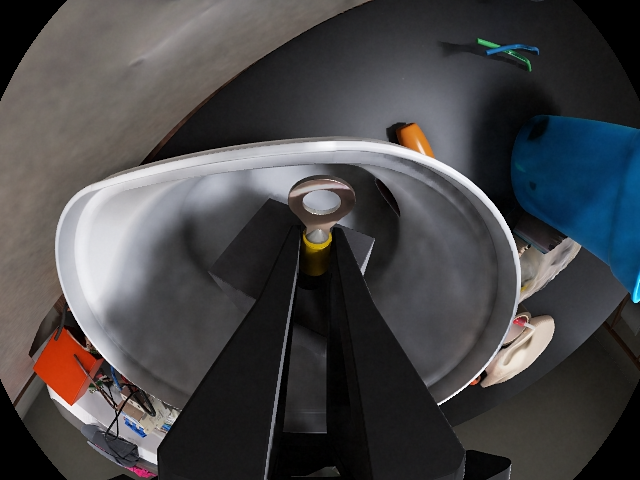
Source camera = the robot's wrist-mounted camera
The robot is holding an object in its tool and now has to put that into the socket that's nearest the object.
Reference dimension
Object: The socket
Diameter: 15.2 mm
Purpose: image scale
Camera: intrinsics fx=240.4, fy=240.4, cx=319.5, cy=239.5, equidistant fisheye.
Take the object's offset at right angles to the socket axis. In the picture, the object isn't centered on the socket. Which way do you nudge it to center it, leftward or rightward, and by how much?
Leftward, 1.7 mm

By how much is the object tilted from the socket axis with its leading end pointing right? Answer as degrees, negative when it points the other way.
-4.1

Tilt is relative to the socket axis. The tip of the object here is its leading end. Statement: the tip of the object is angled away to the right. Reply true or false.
false

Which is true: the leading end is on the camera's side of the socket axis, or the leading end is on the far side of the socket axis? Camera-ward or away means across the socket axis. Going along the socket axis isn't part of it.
Far side

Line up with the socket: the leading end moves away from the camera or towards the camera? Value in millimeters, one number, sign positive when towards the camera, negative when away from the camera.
+1.3
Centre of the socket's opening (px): (310, 272)
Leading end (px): (313, 261)
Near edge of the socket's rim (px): (311, 290)
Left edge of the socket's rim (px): (291, 273)
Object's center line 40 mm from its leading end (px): (322, 190)
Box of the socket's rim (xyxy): [291, 256, 328, 289]
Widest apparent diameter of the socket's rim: 38 px
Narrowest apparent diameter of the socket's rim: 33 px
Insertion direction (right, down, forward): [0.00, 0.59, 0.81]
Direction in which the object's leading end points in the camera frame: [-0.08, 0.50, 0.86]
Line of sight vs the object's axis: 25.4°
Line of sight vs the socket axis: 28.3°
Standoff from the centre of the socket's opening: 6.4 mm
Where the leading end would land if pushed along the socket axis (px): (314, 269)
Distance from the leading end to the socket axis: 2.2 mm
